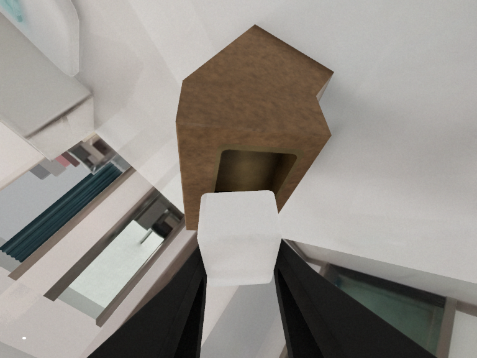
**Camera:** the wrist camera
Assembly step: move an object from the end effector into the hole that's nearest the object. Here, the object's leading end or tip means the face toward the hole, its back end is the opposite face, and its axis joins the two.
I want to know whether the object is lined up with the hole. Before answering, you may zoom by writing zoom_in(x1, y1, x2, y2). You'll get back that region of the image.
zoom_in(170, 120, 370, 320)
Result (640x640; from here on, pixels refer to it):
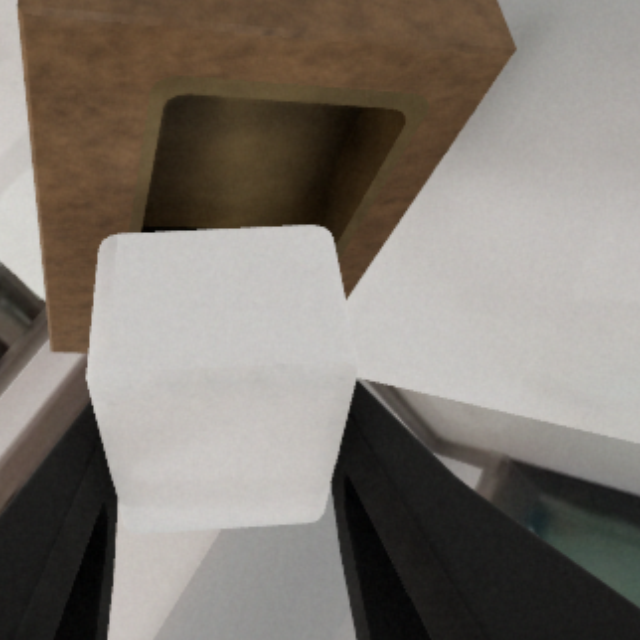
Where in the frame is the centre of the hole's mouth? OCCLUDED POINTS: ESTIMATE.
(249, 212)
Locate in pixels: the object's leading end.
(215, 330)
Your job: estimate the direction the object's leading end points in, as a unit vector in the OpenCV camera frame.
[-0.04, -0.72, 0.69]
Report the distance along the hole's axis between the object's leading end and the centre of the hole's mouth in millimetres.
17.6 mm
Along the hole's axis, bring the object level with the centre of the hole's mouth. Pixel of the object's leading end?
(211, 238)
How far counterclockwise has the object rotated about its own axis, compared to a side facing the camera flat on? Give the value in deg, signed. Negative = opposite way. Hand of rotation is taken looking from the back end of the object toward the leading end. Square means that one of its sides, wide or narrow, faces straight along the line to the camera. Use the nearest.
0
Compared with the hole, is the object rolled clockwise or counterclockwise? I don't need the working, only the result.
counterclockwise
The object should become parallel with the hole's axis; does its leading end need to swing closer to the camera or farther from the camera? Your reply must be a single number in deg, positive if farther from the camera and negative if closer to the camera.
-9
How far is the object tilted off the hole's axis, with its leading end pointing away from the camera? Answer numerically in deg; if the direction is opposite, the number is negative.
9
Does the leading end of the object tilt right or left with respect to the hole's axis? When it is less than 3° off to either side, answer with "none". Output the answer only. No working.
none
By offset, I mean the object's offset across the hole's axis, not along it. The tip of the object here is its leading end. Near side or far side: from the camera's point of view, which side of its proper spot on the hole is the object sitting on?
Far side
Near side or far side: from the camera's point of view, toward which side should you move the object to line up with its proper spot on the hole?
Near side
